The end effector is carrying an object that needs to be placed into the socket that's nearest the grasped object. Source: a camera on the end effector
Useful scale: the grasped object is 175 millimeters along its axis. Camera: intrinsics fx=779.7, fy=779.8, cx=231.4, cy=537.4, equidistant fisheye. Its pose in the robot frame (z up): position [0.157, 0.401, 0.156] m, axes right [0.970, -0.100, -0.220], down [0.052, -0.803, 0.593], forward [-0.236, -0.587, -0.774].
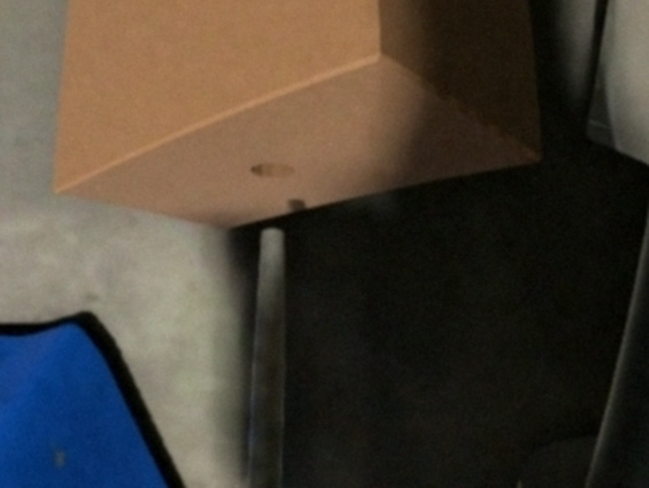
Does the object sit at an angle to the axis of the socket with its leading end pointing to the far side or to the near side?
Far side

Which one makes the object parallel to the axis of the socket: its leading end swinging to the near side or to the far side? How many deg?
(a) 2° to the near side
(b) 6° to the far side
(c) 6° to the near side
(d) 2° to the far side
c

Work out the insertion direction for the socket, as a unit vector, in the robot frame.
[0.00, 0.87, -0.49]

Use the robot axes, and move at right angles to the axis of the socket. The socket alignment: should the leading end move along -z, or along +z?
+z

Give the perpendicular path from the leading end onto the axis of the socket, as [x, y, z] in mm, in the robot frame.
[0.3, 1.2, 2.2]

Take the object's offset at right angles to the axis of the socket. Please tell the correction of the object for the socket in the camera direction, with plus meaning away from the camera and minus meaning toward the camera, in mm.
-2.5 mm

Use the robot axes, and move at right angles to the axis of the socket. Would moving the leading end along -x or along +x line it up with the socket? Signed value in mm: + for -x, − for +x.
-0.3
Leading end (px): (273, 232)
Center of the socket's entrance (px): (272, 170)
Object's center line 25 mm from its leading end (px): (267, 410)
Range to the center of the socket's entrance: 11.0 cm
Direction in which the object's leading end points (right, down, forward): [0.04, -1.00, -0.03]
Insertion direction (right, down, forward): [0.02, -0.99, -0.13]

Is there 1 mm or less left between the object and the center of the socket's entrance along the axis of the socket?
No
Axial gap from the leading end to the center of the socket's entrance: 8.4 mm
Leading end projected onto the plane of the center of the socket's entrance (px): (273, 176)
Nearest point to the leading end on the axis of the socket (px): (271, 228)
